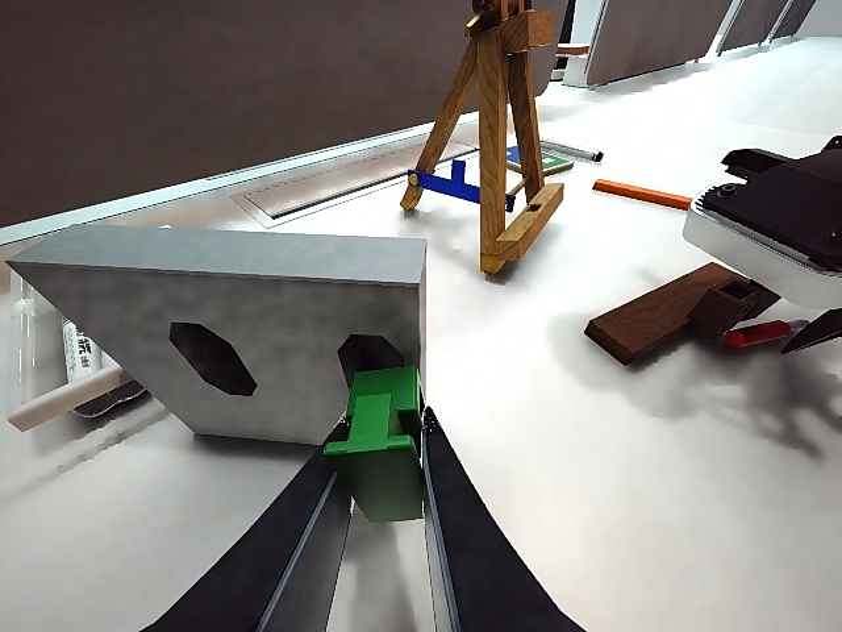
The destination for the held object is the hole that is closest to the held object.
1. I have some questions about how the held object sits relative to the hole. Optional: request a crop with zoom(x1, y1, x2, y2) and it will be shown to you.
zoom(250, 260, 530, 540)
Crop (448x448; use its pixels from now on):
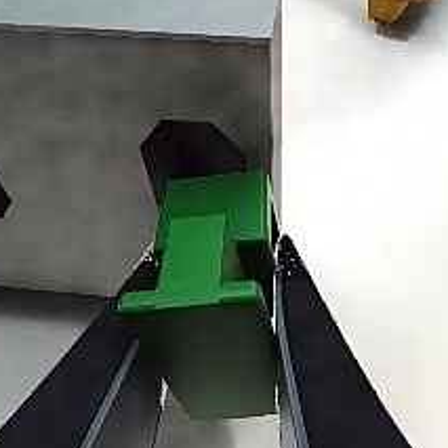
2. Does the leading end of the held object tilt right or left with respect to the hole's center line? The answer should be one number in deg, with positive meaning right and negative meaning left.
-5
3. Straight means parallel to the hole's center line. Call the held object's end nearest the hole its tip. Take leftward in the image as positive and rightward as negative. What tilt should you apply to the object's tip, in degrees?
-5°
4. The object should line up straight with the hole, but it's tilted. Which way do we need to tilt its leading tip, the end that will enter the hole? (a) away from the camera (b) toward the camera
b
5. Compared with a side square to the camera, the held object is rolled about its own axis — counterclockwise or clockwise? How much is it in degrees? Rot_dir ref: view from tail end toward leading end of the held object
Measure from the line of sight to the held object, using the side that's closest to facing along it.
Counterclockwise, 14 deg
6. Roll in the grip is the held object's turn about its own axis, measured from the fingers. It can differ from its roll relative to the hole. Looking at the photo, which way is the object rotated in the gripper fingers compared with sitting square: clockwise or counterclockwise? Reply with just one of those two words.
counterclockwise
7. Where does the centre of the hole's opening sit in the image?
(199,186)
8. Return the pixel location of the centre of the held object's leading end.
(228,213)
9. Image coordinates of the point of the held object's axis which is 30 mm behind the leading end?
(219,348)
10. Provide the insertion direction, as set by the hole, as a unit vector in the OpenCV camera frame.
[0.10, -0.69, 0.72]
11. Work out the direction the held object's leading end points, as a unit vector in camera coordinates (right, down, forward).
[-0.02, -0.62, 0.79]
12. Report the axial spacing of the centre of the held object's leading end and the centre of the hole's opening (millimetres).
6 mm
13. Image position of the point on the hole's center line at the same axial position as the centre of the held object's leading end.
(193,209)
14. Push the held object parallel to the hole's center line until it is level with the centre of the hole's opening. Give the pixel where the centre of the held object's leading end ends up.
(232,189)
